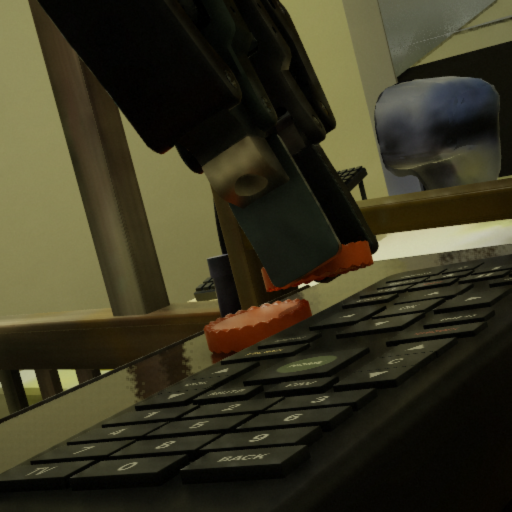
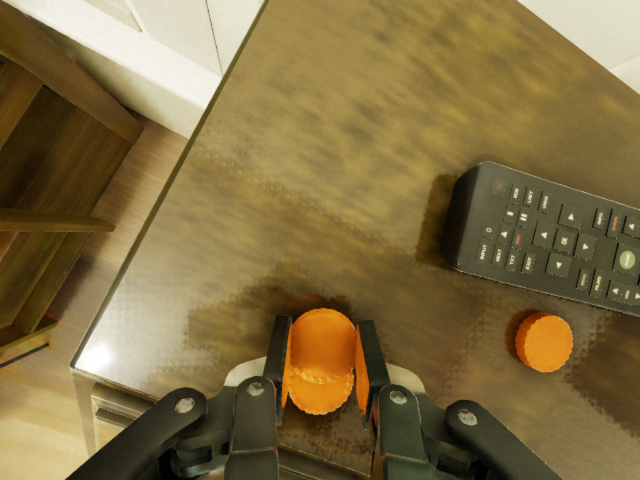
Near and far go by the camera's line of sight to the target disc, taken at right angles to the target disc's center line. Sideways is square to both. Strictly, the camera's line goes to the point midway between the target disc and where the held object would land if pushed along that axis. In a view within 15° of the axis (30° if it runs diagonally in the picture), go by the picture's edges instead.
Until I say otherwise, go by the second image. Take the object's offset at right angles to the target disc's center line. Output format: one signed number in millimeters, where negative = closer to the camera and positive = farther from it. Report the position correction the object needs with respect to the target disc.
19.8

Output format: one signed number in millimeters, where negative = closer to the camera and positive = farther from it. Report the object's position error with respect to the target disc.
-19.8

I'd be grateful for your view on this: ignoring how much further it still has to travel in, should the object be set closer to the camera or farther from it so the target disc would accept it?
farther

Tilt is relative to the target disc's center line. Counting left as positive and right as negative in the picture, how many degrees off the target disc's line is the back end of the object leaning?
10.9°
